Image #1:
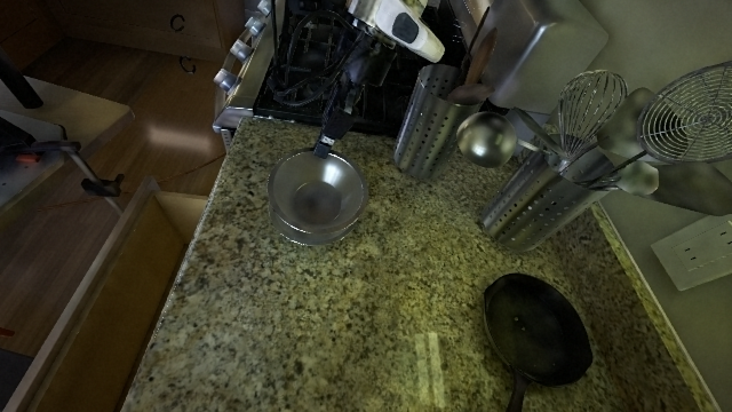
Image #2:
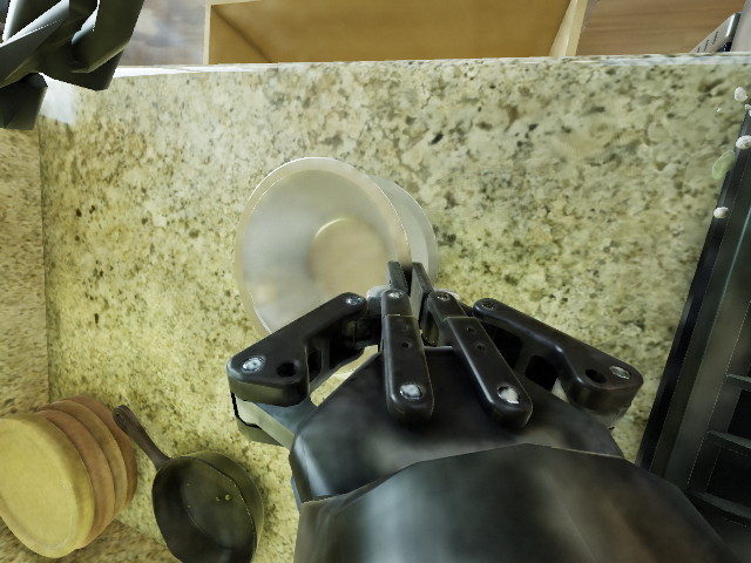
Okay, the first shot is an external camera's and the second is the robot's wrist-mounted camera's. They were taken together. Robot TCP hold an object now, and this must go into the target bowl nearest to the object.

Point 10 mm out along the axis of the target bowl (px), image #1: (315, 201)
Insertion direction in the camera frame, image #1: [-0.18, 0.59, 0.79]
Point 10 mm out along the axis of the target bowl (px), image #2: (345, 262)
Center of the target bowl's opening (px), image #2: (350, 262)
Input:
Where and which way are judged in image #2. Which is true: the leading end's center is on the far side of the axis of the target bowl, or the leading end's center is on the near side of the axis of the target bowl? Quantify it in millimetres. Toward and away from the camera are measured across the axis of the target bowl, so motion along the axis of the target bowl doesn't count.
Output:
0.1 mm to the near side
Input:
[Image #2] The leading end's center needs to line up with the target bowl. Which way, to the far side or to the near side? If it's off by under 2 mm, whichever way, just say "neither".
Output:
neither
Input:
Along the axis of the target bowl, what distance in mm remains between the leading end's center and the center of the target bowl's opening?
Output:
Can't tell exactly from this far: about 1 to 27 mm. A closer look would help.
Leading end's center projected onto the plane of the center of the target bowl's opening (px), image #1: (316, 205)
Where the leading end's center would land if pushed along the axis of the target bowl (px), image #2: (350, 264)
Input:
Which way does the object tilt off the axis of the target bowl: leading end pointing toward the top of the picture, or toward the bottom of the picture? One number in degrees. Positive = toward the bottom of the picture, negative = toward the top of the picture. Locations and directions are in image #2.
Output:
0
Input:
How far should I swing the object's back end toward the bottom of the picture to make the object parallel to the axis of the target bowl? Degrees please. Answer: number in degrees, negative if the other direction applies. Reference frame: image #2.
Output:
0
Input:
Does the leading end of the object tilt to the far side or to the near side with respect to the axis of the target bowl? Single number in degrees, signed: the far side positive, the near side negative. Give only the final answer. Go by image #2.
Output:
-9
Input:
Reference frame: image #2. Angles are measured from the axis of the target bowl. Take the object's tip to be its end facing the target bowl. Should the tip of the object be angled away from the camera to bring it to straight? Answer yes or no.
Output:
yes
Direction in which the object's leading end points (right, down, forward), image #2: [0.44, -0.13, 0.89]
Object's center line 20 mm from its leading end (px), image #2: (333, 266)
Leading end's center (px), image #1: (316, 203)
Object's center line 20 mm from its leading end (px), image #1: (317, 196)
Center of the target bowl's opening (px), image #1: (315, 205)
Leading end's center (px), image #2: (347, 264)
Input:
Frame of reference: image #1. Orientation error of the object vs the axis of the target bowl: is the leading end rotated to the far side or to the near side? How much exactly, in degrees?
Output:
9° to the far side
